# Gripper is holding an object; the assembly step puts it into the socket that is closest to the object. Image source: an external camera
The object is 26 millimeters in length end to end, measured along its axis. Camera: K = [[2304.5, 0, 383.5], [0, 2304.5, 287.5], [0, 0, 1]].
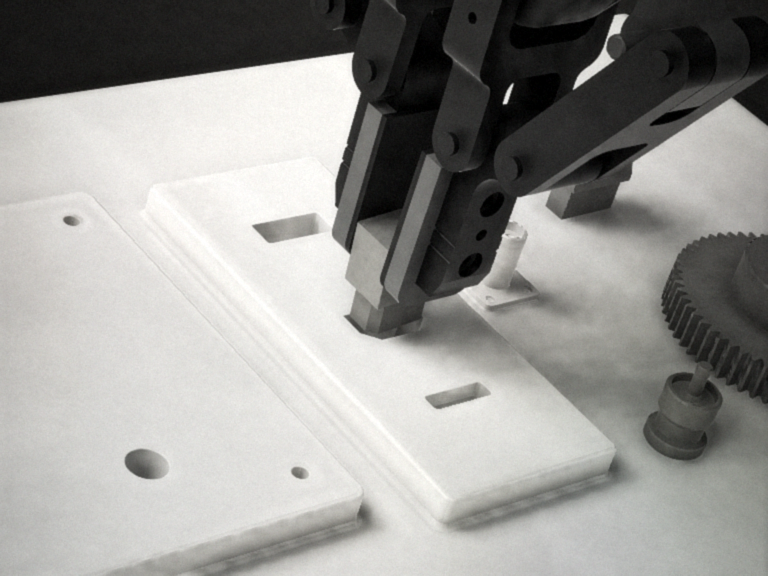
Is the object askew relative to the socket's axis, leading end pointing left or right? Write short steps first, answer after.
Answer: Leading end at (388, 315)
10 mm back along its center line: (397, 281)
If it were straight, that would be at (400, 280)
The difference has a component of 2.6 px left
At about 4.5 px/mm, that's 2.6 / 4.5 = 0.6 mm
Its top leans asin(0.6 / 10) = 3° that way, so its leading end points right
So: Right
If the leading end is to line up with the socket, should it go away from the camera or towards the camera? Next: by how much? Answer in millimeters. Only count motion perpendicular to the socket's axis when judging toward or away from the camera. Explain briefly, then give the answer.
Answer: Leading end at (388, 315), socket at (388, 320)
Gap along the axis ≈ 1.2 mm
Pushed straight in, it lands at (387, 320)
Its miss has a component of 0.3 px away from the camera
Scale that way ≈ 2.47 px/mm
Offset = 0.3 / 2.47 = 0.1 mm
So: Towards, 0.1 mm
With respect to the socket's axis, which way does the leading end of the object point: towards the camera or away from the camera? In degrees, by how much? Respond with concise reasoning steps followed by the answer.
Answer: If it were straight, the object would be seen about 56° from end-on
It's seen about 52° from end-on
Its top leans 56 - 52 = 4° towards the camera, so its leading end points away from the camera
So: Away, 4 degrees
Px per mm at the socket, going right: 4.4
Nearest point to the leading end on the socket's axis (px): (389, 316)
